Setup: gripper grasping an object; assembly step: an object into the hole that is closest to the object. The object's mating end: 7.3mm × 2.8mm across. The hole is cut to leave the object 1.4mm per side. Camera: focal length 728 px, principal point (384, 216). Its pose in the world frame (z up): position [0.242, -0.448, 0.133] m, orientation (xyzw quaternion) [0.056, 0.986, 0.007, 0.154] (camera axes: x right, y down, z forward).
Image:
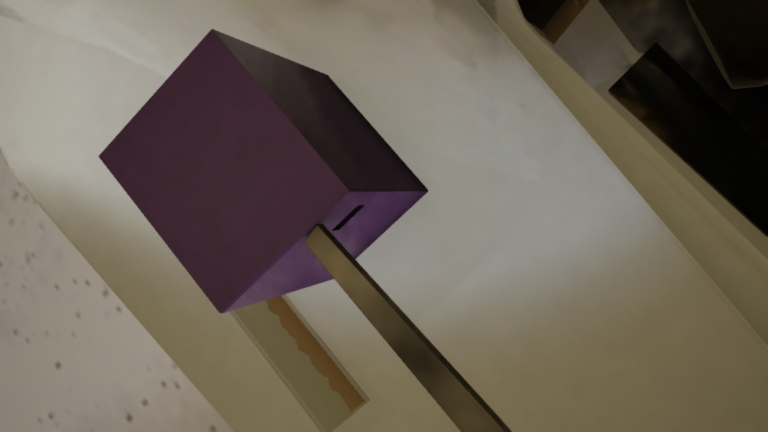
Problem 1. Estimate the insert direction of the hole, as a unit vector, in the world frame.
[0.58, -0.82, 0.00]

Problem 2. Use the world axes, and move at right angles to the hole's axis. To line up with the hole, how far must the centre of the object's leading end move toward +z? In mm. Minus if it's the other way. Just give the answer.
-17.9

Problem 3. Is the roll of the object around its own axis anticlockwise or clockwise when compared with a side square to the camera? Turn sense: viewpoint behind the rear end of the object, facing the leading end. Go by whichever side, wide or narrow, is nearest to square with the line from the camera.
Anticlockwise

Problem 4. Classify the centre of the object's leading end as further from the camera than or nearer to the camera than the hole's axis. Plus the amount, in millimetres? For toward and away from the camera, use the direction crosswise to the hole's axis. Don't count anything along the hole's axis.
Nearer, 15.9 mm

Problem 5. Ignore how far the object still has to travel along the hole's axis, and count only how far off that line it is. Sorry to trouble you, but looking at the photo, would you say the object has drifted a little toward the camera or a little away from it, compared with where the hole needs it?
toward

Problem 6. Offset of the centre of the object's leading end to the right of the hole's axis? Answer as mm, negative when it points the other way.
-9.1

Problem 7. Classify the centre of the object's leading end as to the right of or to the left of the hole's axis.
Left

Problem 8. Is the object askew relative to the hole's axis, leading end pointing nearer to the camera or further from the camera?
Further

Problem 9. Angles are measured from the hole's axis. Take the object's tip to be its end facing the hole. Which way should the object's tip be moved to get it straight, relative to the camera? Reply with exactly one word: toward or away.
toward

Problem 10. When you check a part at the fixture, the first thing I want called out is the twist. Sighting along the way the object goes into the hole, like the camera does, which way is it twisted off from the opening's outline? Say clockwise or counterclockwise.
counterclockwise

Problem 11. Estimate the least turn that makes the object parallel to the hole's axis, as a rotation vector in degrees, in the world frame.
[-8, -6, -5]

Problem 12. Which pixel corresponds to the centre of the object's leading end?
(313, 233)

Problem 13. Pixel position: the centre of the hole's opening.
(348, 217)

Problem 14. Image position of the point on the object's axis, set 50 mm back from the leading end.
(452, 393)

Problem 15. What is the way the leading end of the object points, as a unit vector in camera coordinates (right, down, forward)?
[-0.64, -0.69, 0.35]

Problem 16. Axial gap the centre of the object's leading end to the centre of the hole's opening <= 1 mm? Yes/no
Yes

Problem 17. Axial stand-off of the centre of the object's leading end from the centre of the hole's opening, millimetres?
0.8 mm

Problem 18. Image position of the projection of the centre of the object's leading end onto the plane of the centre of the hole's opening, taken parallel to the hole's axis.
(311, 230)
